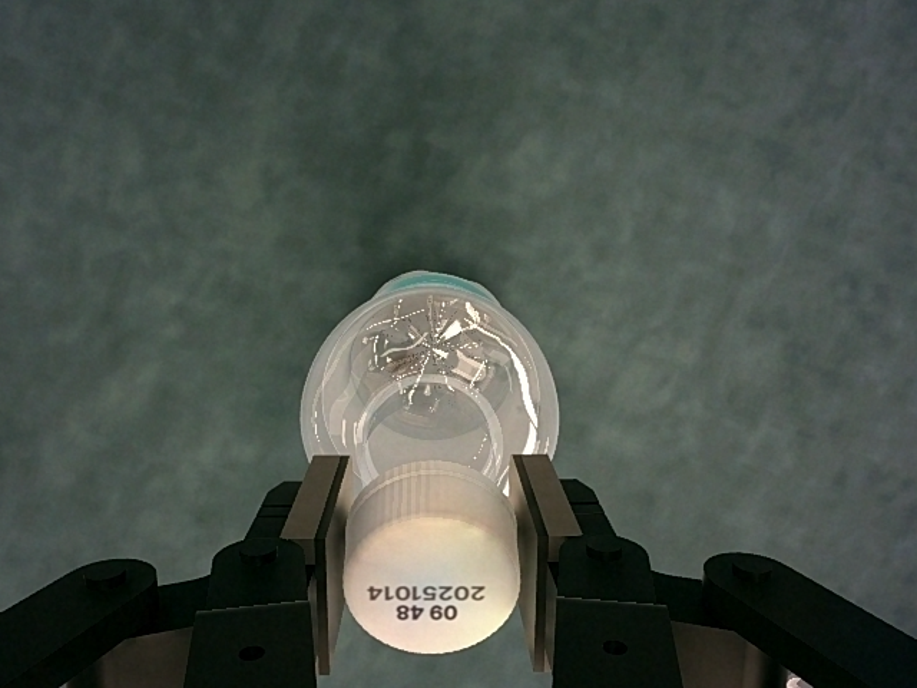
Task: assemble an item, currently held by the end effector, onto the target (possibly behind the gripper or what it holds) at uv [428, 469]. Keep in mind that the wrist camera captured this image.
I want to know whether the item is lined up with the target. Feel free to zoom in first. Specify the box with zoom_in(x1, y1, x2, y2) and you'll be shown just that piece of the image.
zoom_in(270, 268, 690, 688)
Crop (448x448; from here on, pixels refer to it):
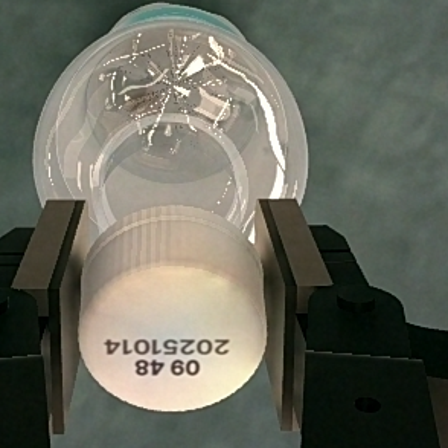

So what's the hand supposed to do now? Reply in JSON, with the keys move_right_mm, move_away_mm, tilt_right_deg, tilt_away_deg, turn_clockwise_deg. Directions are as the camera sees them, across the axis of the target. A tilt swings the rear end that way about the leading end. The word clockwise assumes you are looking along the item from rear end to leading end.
{"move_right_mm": -0.9, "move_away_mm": -9.8, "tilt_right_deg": -1, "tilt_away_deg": -17, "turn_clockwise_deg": 0}
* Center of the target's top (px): (169, 215)
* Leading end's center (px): (172, 282)
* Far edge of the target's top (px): (167, 285)
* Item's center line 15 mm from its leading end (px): (172, 343)
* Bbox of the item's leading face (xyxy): [81, 205, 263, 353]
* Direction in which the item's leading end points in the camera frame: [-0.03, -0.42, 0.91]
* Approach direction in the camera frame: [-0.03, -0.14, 0.99]
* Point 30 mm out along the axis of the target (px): (167, 276)
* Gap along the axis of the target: 5.8 mm
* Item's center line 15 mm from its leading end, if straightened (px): (172, 318)
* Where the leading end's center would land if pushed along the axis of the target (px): (172, 270)
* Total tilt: 17°
